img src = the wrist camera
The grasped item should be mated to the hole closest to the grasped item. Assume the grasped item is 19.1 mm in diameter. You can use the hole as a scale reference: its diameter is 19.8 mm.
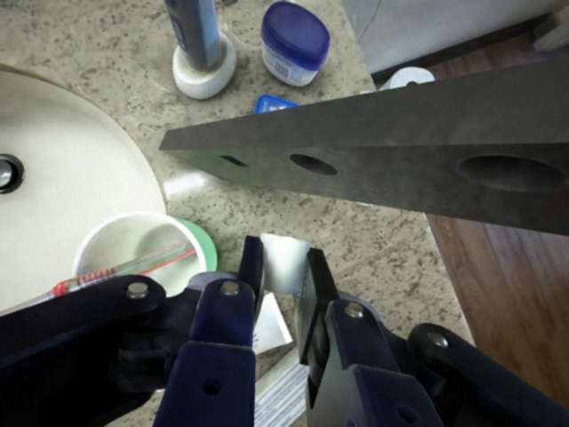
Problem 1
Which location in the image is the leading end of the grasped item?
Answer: (286, 237)
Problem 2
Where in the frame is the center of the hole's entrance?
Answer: (313, 165)
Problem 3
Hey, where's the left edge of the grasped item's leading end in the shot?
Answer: (260, 232)
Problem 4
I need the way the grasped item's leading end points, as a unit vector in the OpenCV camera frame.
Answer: [0.18, -0.98, 0.11]
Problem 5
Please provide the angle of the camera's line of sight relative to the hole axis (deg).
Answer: 75
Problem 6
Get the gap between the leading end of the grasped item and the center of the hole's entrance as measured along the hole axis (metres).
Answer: 0.0299
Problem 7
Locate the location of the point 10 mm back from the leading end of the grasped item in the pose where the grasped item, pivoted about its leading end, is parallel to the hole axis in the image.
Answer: (276, 263)
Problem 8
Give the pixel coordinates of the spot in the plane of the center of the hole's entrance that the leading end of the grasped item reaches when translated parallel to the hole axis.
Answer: (313, 163)
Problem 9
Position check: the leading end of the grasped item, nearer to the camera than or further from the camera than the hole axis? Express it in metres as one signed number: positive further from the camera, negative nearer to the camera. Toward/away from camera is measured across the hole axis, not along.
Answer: -0.0026
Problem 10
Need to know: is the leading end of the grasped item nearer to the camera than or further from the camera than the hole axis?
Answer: nearer
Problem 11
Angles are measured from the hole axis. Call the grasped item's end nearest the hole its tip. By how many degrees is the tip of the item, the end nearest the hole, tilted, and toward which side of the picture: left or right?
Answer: 10° to the left
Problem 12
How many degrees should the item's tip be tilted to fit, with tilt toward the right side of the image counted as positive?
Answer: 10°
